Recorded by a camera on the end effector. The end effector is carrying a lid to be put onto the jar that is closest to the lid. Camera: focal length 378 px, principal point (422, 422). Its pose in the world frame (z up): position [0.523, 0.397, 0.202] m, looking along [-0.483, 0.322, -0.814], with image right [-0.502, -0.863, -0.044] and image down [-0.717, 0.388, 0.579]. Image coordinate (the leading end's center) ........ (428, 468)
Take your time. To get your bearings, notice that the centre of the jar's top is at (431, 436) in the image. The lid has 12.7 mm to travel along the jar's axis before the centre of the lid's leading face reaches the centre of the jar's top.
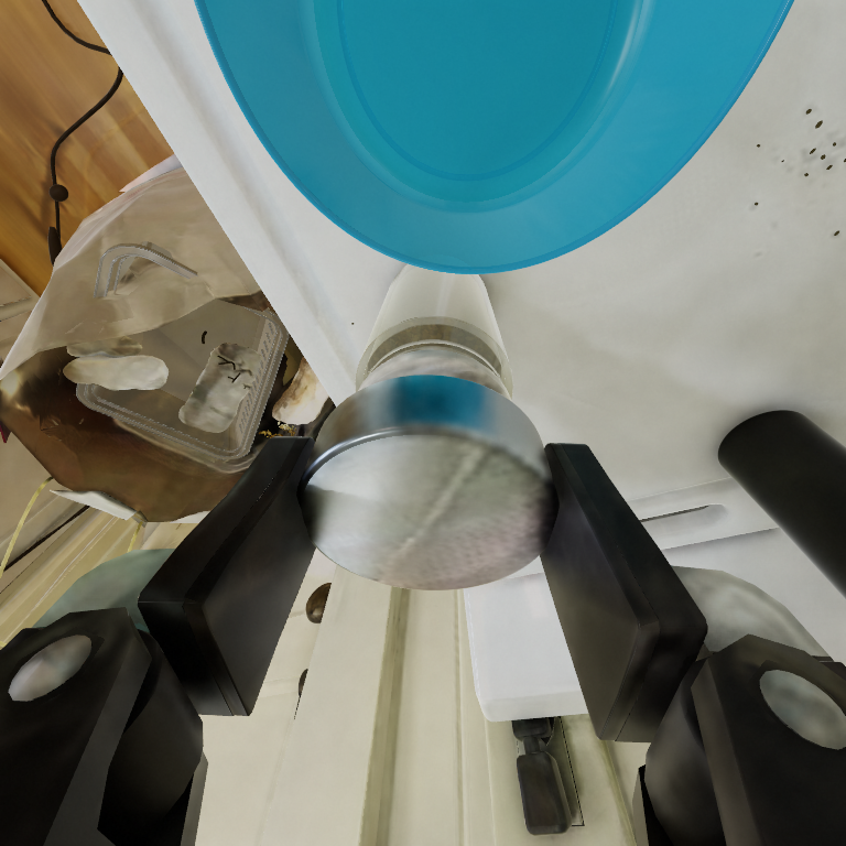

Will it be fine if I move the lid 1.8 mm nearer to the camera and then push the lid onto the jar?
Not yet. That move goes the wrong way. Tilt the lid's rear end 4° nearer to the camera, pivoting on its leading end. Move the lid 1.8 mm further from the camera. Then slide it straight on.

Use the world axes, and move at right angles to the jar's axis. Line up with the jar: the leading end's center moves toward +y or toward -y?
+y

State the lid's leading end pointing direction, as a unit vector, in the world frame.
[0.05, -0.04, -1.00]

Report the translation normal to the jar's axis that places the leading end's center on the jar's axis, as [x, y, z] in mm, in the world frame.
[-1.7, 0.6, 0.0]

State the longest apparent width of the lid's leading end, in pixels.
227 px

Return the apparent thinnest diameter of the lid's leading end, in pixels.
161 px

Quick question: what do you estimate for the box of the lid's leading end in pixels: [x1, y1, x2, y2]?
[316, 372, 543, 534]

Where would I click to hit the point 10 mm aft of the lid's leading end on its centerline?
(426, 509)

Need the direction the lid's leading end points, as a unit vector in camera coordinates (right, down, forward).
[0.05, -0.63, 0.77]

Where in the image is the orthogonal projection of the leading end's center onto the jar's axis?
(430, 475)

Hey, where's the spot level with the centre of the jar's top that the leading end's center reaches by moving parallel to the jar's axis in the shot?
(430, 430)
